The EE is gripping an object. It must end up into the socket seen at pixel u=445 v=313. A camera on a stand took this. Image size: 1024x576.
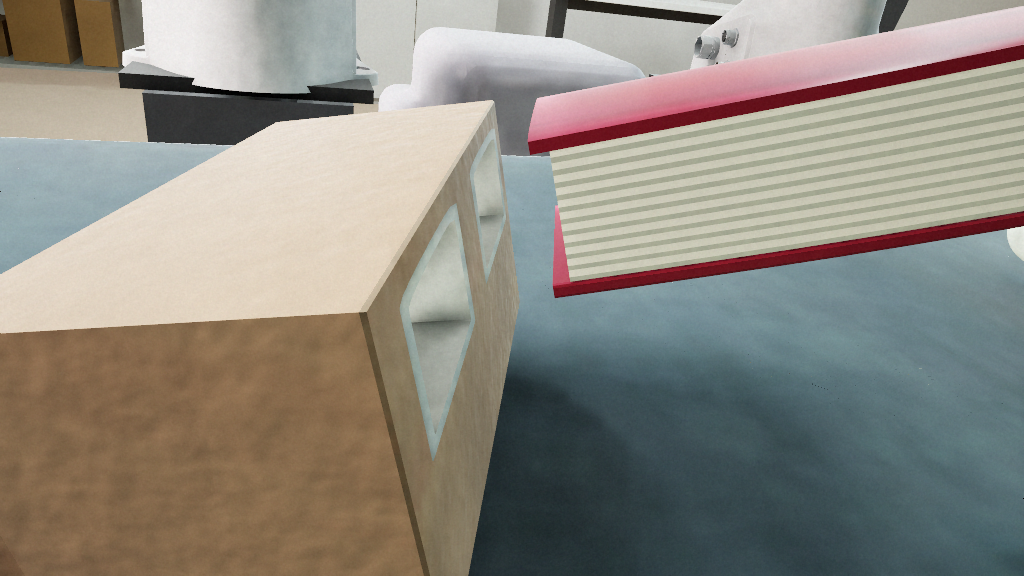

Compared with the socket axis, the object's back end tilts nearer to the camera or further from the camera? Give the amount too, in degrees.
Further, 1 degree
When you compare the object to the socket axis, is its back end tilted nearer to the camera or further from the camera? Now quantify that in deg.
Further, 1 degree
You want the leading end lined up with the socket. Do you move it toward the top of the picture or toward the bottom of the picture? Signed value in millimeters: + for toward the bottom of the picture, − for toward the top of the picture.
17.7
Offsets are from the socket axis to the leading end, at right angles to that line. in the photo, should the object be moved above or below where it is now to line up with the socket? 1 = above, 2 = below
2
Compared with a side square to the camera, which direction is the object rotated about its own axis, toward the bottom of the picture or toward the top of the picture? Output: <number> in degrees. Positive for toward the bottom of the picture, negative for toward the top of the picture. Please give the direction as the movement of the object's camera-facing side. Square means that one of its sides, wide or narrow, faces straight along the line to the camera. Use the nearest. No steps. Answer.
14
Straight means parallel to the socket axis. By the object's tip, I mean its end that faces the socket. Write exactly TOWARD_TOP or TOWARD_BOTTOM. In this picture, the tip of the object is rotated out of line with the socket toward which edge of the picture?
TOWARD_BOTTOM
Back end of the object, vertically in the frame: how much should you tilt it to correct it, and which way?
5°, down
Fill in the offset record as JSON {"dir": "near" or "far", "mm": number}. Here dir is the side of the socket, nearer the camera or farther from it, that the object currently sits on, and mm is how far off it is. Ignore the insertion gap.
{"dir": "near", "mm": 16.2}
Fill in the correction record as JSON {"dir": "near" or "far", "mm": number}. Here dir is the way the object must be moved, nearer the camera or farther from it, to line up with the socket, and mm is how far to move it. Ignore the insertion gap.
{"dir": "far", "mm": 16.2}
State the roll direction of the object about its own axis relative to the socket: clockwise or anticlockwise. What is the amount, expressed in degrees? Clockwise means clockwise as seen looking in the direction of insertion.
Clockwise, 3 degrees
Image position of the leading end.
(543, 184)
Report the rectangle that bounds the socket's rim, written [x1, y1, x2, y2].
[407, 212, 471, 436]
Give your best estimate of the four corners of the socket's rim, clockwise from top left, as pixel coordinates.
(453, 212), (471, 320), (435, 436), (407, 303)
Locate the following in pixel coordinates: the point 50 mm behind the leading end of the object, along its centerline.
(945, 117)
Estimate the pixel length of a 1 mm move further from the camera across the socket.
1.6
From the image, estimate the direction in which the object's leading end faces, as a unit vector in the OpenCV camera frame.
[-0.98, 0.14, 0.13]
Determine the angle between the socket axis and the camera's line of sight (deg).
76 degrees
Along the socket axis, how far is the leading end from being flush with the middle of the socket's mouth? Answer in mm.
18.6 mm
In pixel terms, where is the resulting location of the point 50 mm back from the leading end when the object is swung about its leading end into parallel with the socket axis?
(952, 150)
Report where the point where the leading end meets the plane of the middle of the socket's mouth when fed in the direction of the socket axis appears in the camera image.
(407, 195)
